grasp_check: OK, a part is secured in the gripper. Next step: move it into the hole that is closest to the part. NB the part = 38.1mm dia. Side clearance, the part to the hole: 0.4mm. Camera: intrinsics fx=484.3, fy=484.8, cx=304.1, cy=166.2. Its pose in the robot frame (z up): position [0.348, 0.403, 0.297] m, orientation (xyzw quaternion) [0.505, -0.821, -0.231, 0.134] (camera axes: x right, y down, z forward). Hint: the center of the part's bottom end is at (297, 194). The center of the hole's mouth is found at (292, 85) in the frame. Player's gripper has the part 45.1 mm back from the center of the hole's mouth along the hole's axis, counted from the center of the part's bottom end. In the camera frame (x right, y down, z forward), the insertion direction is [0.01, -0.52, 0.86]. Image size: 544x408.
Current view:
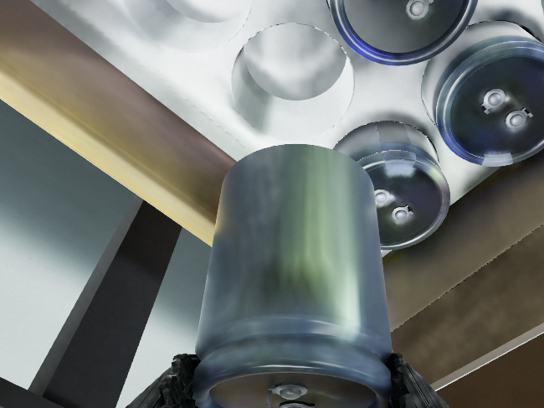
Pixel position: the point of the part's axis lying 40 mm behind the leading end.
(293, 351)
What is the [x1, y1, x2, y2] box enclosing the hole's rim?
[231, 24, 353, 140]
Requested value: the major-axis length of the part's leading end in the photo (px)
152 px
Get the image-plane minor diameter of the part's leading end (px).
97 px
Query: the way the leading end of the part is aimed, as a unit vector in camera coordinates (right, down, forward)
[0.01, -0.74, 0.68]
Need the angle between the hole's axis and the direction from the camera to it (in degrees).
22°
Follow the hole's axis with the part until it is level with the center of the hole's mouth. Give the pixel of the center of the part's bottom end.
(301, 117)
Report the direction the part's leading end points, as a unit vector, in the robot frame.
[0.25, -0.13, -0.96]
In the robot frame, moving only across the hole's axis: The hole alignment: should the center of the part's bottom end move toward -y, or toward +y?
-y
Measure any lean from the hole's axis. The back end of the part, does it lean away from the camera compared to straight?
Yes
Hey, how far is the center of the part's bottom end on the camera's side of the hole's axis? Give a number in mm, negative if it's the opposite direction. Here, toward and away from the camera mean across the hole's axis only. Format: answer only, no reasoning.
-11.0
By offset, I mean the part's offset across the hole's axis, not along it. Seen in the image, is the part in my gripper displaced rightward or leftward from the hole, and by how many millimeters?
Rightward, 3.6 mm
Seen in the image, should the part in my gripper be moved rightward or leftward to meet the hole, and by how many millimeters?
Leftward, 3.6 mm
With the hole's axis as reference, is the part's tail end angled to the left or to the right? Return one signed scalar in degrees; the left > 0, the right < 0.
-1
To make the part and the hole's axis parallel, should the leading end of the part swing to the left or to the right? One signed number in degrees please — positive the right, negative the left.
1
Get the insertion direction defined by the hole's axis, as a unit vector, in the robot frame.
[0.00, 0.00, -1.00]
